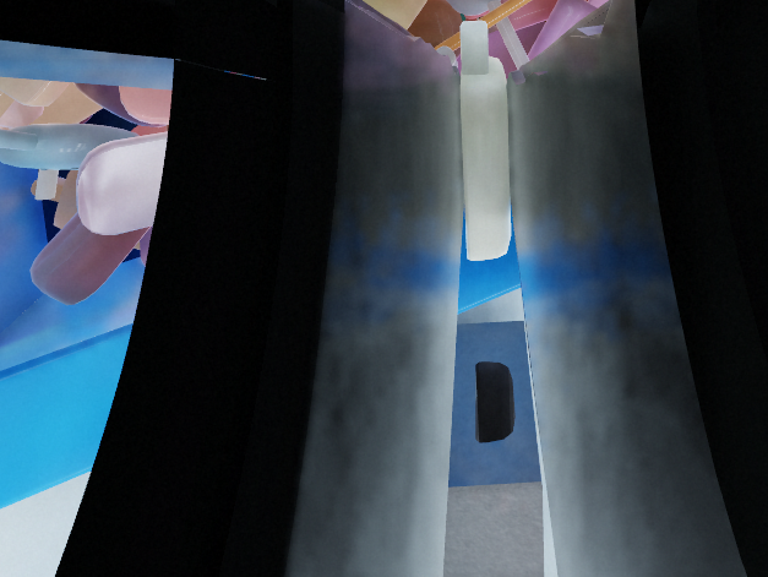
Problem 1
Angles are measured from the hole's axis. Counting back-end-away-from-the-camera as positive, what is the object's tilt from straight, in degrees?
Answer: -2 degrees
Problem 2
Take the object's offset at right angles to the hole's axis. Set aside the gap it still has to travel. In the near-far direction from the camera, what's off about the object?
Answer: It's too near the camera.
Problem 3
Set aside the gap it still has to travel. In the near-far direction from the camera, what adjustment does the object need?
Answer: Move it farther from the camera.
